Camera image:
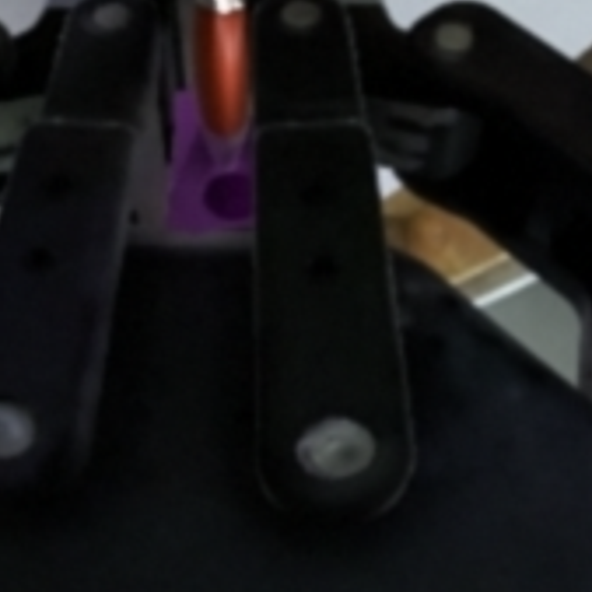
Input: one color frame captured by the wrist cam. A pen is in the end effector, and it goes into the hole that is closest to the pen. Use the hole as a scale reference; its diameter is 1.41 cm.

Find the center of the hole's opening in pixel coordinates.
[233, 190]
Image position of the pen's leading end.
[225, 161]
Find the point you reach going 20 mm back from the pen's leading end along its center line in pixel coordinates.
[225, 104]
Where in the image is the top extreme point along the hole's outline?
[233, 159]
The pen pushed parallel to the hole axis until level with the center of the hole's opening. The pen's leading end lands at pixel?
[225, 163]
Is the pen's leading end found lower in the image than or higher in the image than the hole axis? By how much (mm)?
Higher, 6 mm
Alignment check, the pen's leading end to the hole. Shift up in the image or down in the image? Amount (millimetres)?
Down, 6 mm
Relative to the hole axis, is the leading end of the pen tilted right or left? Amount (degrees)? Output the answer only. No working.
Right, 1°
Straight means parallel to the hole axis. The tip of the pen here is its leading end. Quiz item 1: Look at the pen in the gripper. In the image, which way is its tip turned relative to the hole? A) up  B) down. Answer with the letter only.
B
